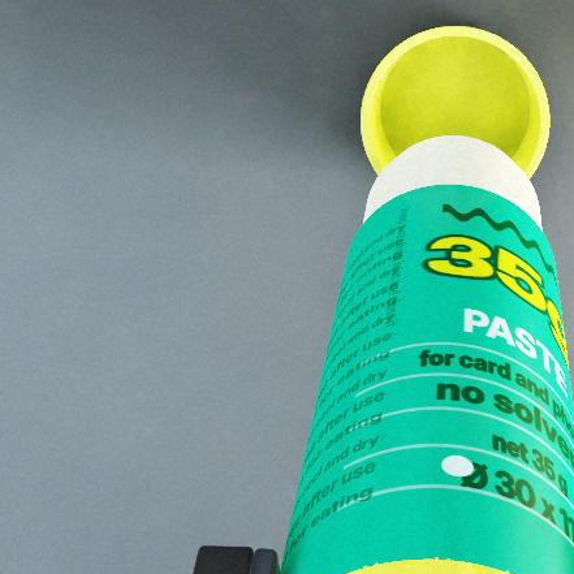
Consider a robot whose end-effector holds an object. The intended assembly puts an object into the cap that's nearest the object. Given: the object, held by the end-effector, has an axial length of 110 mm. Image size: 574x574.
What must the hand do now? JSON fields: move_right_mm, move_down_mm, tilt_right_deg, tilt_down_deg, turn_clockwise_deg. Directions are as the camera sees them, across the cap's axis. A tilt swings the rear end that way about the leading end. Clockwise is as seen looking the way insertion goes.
{"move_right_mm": 0.3, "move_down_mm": -12.8, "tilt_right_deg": 1, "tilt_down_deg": -17, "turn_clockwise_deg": 0}
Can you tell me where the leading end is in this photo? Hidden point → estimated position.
(453, 205)
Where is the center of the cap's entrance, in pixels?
(455, 121)
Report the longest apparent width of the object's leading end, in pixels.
156 px
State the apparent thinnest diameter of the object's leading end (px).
140 px
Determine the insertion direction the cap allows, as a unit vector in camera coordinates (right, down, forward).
[0.01, -0.17, 0.99]
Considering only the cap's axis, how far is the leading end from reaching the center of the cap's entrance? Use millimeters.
Can't tell exactly from nearly end-on: about 0 to 18 mm. A look from the side would help.
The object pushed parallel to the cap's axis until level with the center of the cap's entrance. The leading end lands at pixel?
(453, 200)
